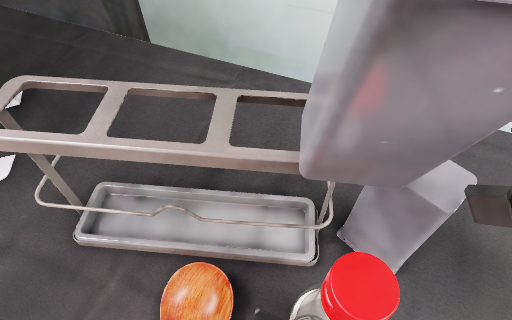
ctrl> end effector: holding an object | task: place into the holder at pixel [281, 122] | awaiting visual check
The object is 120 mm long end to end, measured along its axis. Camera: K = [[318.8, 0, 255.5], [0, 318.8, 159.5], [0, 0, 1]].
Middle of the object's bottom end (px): [352, 147]
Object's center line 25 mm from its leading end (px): [368, 126]
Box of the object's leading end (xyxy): [298, 108, 407, 190]
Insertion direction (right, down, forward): [0.00, 0.61, 0.79]
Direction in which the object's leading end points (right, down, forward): [-0.03, 0.37, 0.93]
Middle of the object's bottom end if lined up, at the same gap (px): [282, 113]
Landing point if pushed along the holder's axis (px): [349, 156]

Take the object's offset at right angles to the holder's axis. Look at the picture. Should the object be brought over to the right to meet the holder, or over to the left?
left

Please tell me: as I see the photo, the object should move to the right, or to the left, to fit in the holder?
To the left

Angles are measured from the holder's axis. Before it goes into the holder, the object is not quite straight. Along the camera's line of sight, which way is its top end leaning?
Toward the camera

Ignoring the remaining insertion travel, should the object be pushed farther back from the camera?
Yes.

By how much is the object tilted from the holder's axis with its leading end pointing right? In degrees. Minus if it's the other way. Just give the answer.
-6

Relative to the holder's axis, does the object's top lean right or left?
Right

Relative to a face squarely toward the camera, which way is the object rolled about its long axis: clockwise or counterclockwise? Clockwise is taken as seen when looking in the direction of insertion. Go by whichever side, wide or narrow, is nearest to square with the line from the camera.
Counterclockwise
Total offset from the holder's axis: 46 mm
